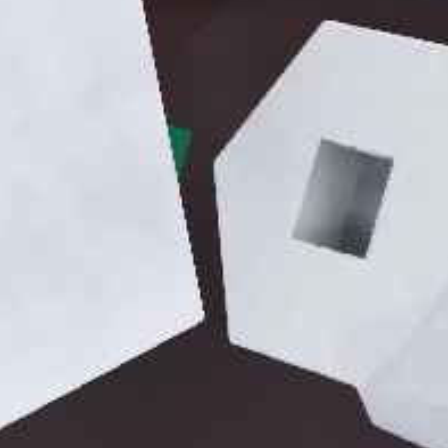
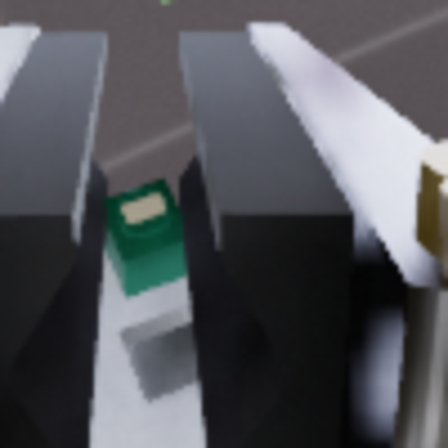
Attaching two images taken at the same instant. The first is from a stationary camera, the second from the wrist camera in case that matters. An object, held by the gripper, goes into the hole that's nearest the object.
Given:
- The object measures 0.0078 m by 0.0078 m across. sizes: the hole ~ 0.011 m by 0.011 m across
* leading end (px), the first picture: (153, 165)
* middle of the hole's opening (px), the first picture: (342, 198)
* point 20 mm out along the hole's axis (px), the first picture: (205, 156)
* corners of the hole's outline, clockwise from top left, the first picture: (321, 137), (394, 157), (364, 260), (291, 238)
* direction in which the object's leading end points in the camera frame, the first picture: [0.61, 0.22, 0.76]
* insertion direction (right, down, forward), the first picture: [0.59, 0.23, 0.78]
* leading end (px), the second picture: (145, 257)
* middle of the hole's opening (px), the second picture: (169, 352)
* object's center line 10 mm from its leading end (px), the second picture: (144, 216)
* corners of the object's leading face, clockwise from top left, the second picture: (100, 241), (164, 218), (190, 275), (125, 298)
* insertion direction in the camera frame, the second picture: [0.02, 0.29, 0.96]
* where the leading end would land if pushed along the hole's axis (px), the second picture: (151, 342)
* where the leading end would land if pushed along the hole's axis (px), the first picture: (348, 222)
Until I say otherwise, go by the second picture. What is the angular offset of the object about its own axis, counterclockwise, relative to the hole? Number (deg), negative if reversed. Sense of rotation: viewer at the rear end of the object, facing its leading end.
0
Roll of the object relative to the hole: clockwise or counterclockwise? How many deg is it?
0°
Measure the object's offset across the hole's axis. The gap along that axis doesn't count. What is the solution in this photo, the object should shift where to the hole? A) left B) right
B
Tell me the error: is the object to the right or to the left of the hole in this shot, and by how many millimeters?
To the left, 2.4 millimeters
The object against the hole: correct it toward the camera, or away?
toward the camera
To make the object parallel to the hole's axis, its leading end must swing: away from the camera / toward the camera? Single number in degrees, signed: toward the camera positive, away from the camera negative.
-1
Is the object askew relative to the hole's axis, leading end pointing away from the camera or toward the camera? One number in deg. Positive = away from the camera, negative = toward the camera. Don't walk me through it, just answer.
-1
